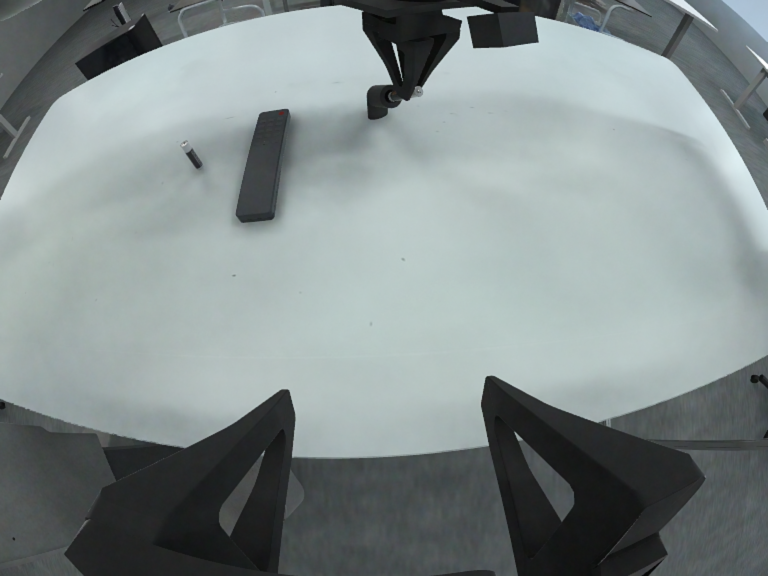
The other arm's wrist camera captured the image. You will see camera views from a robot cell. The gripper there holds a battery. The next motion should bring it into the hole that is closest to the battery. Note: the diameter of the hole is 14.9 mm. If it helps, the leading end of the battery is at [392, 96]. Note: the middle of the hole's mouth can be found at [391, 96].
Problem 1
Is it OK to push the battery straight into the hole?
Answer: No. Swing the battery's tail end 9 deg toward the bottom of the picture and 9 deg nearer to the camera, pivoting on its leading end. Then slide it straight in.
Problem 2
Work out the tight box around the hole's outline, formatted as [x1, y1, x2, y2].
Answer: [384, 89, 398, 103]
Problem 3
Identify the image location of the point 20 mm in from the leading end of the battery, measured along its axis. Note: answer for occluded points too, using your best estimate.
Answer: [403, 94]
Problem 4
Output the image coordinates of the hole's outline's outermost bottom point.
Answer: [391, 103]
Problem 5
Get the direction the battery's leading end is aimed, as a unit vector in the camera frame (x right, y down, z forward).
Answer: [-0.53, -0.35, 0.77]
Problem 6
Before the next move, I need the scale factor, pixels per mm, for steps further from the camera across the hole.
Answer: 0.9
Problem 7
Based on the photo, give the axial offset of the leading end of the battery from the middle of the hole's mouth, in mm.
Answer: 2.7
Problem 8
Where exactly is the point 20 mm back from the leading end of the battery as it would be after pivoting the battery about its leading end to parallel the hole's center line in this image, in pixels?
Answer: [401, 97]
